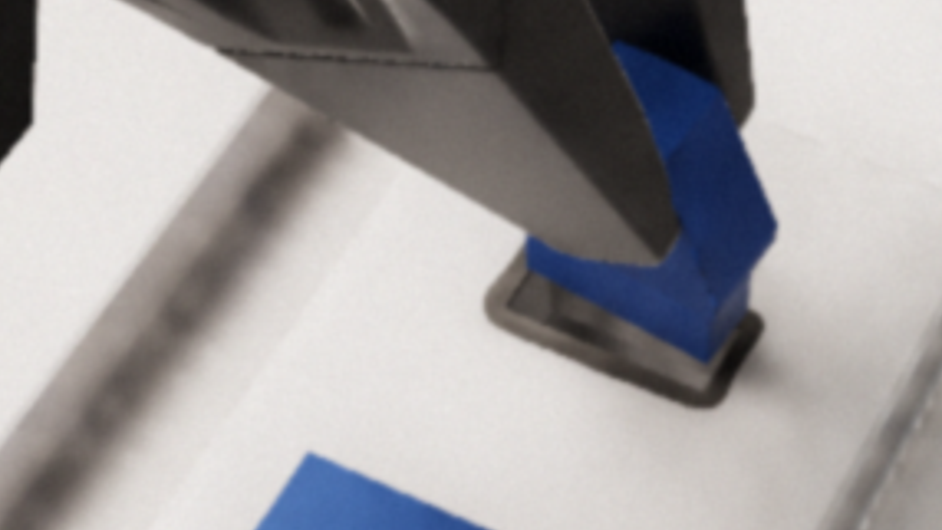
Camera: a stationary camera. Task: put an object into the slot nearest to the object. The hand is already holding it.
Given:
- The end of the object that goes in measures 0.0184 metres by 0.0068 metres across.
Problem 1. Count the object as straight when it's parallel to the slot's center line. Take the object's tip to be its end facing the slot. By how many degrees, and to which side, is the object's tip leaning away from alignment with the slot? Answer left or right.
2 degrees, left
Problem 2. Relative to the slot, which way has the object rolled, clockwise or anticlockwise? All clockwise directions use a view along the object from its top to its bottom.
Clockwise
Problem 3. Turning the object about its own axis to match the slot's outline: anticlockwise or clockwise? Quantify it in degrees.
Anticlockwise, 5 deg
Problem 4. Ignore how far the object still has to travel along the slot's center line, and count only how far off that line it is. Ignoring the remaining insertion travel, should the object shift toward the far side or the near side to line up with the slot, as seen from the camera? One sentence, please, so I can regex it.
It should shift toward the near side.
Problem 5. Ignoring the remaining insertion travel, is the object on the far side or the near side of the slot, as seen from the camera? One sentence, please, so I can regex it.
It is on the far side.
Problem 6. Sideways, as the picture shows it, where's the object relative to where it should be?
Too far right
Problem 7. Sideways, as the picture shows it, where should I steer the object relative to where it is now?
Further left
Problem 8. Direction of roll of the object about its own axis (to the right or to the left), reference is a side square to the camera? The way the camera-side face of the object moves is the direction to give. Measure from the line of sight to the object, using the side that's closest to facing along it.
Left
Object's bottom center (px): (637, 287)
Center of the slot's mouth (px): (622, 317)
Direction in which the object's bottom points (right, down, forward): [-0.05, 0.63, 0.77]
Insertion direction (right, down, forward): [-0.01, 0.64, 0.77]
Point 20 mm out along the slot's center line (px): (612, 181)
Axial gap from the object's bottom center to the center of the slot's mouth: 2.4 mm
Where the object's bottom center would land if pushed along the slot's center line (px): (638, 302)
